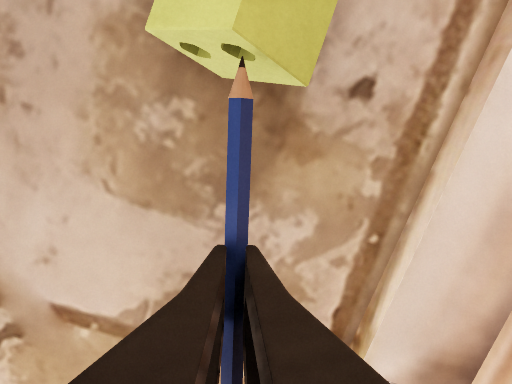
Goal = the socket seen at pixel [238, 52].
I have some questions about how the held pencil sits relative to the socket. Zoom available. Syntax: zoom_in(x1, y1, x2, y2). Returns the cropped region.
zoom_in(140, 10, 330, 200)
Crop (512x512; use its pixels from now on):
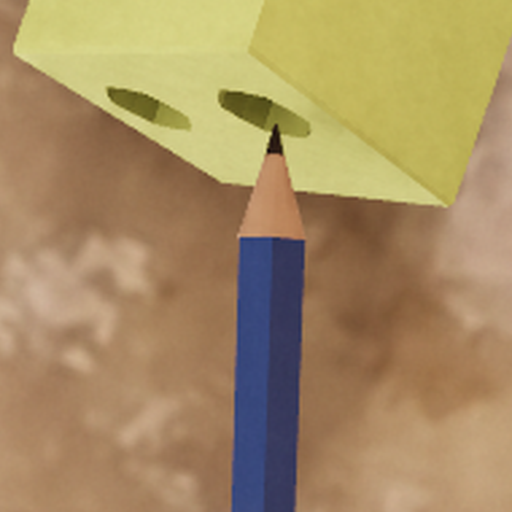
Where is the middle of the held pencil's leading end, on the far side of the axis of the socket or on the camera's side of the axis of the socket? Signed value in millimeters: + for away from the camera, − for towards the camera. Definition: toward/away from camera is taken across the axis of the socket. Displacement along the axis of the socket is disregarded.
-7.2
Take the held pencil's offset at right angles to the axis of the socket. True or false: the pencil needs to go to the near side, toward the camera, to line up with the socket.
False
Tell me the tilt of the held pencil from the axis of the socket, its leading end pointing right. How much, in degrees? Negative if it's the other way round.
-18
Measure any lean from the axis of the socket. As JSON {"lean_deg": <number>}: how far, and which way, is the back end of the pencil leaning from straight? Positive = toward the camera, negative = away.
{"lean_deg": -6}
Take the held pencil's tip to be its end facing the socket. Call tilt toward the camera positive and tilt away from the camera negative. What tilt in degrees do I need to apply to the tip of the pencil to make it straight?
-6°
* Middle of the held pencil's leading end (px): (275, 124)
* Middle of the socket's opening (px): (264, 114)
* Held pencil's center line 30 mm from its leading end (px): (265, 431)
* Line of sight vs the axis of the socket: 74°
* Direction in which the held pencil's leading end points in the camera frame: [0.04, -0.99, -0.14]
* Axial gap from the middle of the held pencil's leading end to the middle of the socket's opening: 2.6 mm
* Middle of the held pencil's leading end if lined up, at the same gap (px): (256, 138)
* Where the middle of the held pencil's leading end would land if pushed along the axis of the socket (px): (284, 99)
